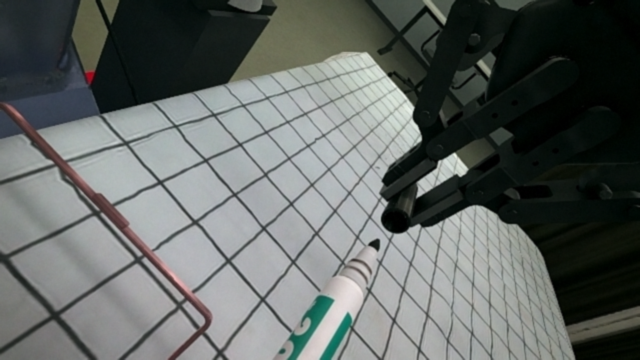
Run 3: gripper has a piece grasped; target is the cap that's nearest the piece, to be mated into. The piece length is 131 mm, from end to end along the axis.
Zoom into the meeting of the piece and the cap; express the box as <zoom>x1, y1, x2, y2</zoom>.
<zoom>330, 160, 490, 320</zoom>
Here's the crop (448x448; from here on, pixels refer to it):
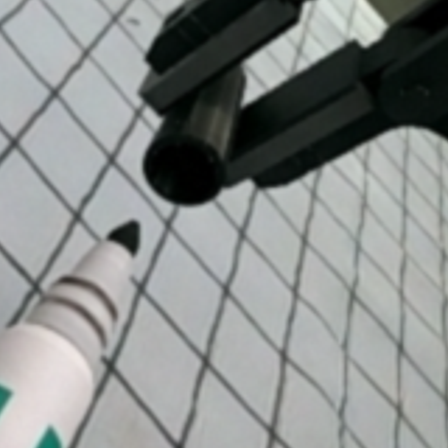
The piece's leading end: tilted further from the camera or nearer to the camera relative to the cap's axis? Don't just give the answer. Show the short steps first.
If it were straight, the piece would be seen about 37° from end-on
It's seen about 51° from end-on
Its tail end leans 51 - 37 = 14° further from the camera, so its leading end points nearer to the camera
Answer: nearer
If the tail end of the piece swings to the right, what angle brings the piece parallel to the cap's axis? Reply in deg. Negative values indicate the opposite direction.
8
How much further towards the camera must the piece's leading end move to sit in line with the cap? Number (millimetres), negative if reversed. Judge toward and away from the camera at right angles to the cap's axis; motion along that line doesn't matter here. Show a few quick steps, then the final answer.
Leading end at (135, 222), cap at (182, 172)
Gap along the axis ≈ 30.3 mm
Pushed straight in, it lands at (171, 135)
Its miss has a component of 30.8 px nearer to the camera
Scale that way ≈ 4.41 px/mm
Offset = 30.8 / 4.41 = 7.0 mm
Answer: -7.0
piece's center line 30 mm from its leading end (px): (47, 361)
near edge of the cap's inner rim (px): (193, 146)
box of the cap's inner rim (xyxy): [150, 143, 216, 200]
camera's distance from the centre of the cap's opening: 18.4 cm
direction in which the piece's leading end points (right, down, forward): [0.54, -0.54, 0.65]
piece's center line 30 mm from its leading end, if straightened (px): (86, 344)
